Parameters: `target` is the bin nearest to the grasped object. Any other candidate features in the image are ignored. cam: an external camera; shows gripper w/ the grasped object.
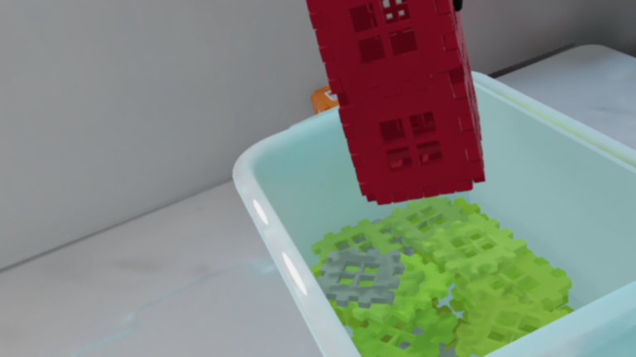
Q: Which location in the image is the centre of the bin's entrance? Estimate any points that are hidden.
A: (430, 181)
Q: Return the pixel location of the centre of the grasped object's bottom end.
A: (428, 153)
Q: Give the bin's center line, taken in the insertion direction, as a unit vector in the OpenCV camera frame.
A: [0.25, 0.82, 0.52]
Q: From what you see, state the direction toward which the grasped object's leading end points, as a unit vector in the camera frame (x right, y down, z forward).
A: [0.28, 0.89, 0.36]
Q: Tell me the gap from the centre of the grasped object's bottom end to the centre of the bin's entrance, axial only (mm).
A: 16.5 mm
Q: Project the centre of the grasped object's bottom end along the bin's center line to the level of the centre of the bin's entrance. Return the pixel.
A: (433, 180)
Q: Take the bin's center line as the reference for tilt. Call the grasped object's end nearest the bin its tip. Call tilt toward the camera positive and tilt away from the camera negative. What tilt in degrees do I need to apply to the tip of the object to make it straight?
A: -10°
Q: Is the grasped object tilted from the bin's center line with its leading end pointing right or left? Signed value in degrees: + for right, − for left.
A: +3
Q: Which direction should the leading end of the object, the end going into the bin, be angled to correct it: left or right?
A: left
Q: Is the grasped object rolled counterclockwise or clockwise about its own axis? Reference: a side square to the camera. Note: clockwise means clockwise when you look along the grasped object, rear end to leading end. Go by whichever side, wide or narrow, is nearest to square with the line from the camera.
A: Clockwise
